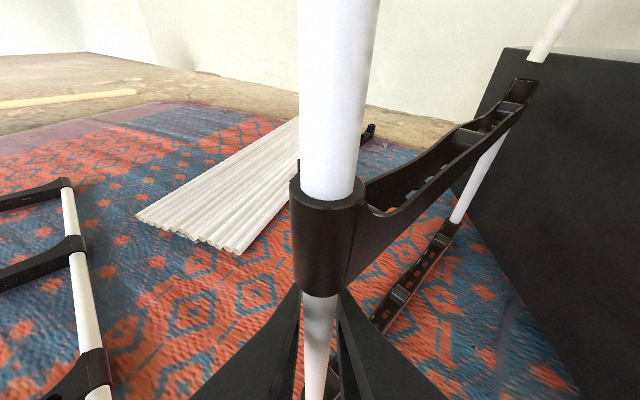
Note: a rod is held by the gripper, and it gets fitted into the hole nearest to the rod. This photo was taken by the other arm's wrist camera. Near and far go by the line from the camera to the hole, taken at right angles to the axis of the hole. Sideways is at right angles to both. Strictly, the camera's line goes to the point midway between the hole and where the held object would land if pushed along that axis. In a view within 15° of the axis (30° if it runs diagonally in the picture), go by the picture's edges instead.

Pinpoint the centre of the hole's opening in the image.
[527, 80]
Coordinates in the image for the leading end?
[534, 60]
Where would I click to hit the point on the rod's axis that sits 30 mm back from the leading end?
[559, 20]
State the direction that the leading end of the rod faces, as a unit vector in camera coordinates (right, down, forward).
[-0.09, 0.74, 0.67]
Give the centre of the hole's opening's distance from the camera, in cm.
32.0 cm
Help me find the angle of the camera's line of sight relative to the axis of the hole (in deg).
83.6 degrees
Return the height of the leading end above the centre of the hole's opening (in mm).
15.5 mm
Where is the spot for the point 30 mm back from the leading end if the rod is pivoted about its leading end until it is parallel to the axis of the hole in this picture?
[555, 20]
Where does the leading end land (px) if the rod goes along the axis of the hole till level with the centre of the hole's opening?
[524, 79]
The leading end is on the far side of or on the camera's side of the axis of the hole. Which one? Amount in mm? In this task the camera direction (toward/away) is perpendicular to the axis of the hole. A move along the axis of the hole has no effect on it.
Can't tell exactly from this view: somewhere between 5.0 mm to the camera's side and 24.0 mm to the far side. I'd look again from closer, or from another side.
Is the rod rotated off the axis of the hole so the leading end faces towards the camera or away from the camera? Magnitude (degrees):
away, 1.5 degrees
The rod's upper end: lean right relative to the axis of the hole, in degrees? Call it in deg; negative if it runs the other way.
6.1
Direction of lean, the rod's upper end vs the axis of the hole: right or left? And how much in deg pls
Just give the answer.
right, 6.1 degrees
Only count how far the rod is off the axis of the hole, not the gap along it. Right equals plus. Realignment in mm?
2.1 mm
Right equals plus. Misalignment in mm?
-2.1 mm
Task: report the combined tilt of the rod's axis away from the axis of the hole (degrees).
6.3 degrees
